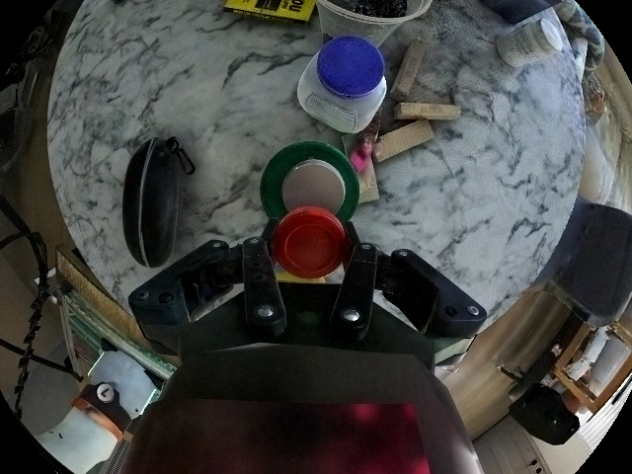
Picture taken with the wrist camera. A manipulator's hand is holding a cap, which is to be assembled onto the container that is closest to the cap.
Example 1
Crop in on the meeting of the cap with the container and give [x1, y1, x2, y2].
[220, 150, 420, 350]
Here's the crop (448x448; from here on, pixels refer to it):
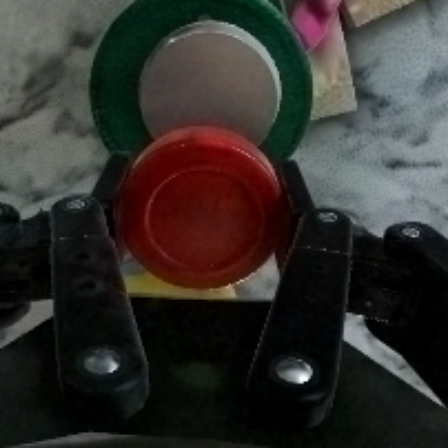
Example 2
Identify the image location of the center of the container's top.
[208, 100]
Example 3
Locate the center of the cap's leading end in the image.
[202, 200]
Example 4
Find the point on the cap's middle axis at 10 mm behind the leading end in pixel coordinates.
[201, 215]
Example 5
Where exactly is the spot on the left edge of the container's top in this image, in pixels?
[139, 101]
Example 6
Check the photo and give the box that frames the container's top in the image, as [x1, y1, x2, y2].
[139, 31, 278, 166]
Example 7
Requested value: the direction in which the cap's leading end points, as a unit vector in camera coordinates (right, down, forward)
[0.00, -0.39, 0.92]
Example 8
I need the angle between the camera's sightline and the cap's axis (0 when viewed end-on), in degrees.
23.4°
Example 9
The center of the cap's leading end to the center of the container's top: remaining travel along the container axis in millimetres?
Unclear when looking along the axis: roughly 0 to 17 mm. A side view would help.
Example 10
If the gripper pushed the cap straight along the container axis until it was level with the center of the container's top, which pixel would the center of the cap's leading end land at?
[203, 191]
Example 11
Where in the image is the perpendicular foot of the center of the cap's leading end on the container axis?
[208, 105]
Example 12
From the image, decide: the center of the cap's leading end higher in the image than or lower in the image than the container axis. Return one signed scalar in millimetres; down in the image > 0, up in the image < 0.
+27.0
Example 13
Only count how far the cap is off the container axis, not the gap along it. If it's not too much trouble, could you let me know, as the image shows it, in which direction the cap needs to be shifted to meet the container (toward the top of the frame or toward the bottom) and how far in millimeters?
Toward the top of the frame, 27.0 mm
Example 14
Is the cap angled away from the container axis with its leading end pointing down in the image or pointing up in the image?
Up
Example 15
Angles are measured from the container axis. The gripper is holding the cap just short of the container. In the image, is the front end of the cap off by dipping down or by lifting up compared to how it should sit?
up
